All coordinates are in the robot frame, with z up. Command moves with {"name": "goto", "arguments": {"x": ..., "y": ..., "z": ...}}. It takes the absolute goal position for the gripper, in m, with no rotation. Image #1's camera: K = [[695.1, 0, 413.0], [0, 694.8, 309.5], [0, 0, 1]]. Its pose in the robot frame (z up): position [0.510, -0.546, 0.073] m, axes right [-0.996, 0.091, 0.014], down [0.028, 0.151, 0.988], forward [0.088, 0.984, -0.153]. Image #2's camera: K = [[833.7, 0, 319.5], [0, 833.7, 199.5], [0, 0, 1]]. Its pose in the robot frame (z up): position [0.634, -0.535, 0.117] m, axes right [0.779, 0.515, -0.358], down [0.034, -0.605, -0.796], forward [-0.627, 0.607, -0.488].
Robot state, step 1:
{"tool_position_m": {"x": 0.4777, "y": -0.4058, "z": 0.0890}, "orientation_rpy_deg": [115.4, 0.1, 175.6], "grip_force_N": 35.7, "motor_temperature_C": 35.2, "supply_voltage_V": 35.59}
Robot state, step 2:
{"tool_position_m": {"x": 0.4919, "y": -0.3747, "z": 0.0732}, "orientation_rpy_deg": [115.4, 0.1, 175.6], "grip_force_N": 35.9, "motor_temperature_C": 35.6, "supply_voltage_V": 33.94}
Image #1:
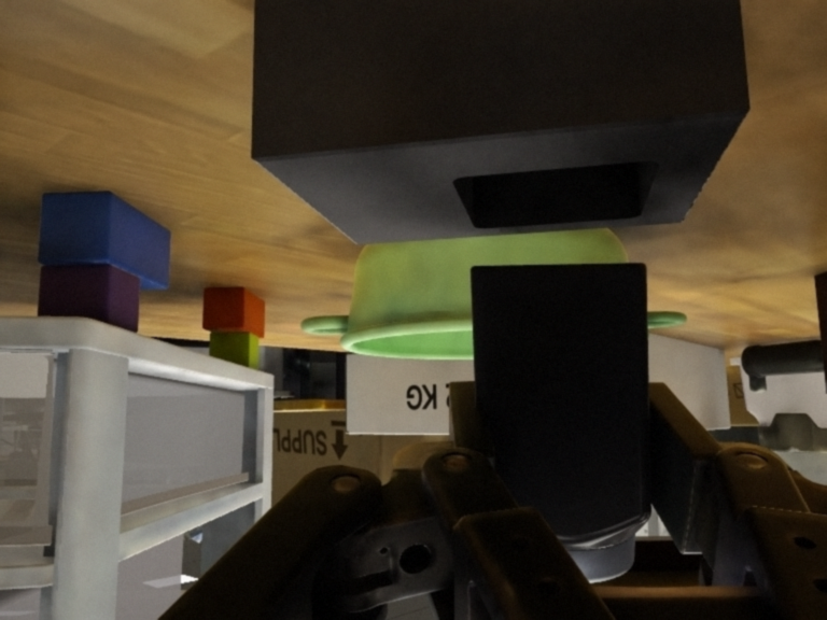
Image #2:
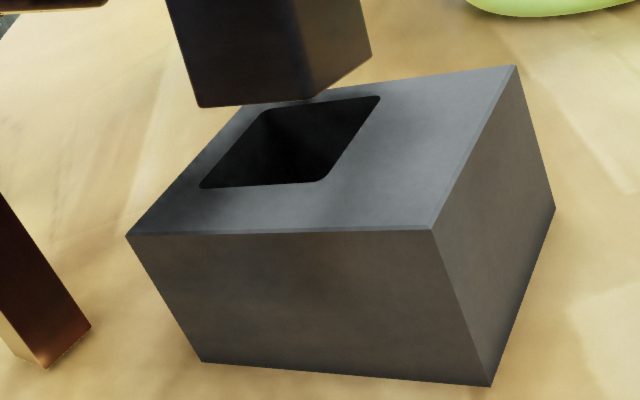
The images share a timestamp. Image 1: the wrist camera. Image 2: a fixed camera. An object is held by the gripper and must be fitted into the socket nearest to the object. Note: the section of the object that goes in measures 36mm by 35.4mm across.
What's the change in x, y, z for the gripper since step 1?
{"x": 0.0142, "y": 0.0311, "z": -0.0158}

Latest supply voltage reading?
33.94 V

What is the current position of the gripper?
{"x": 0.4919, "y": -0.3747, "z": 0.0732}
